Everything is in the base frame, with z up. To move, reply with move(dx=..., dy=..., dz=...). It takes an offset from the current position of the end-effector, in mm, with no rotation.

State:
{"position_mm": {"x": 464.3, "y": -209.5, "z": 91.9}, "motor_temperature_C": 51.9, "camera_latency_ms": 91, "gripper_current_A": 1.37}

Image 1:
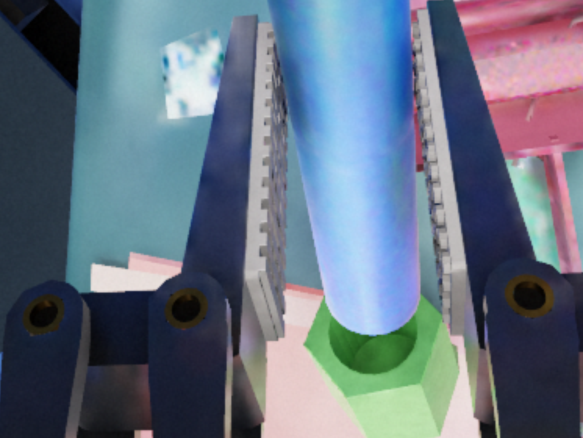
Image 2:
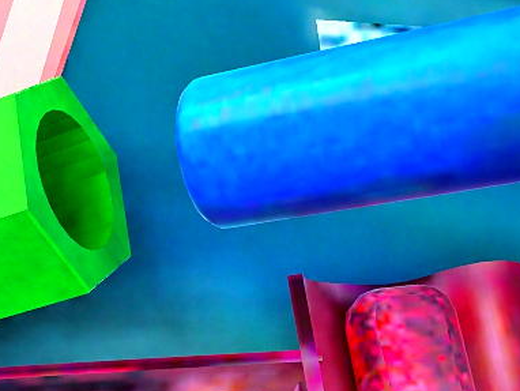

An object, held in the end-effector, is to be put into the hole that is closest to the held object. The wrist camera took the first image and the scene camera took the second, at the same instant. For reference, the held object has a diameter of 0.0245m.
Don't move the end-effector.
move(dx=0.0, dy=0.0, dz=0.0)
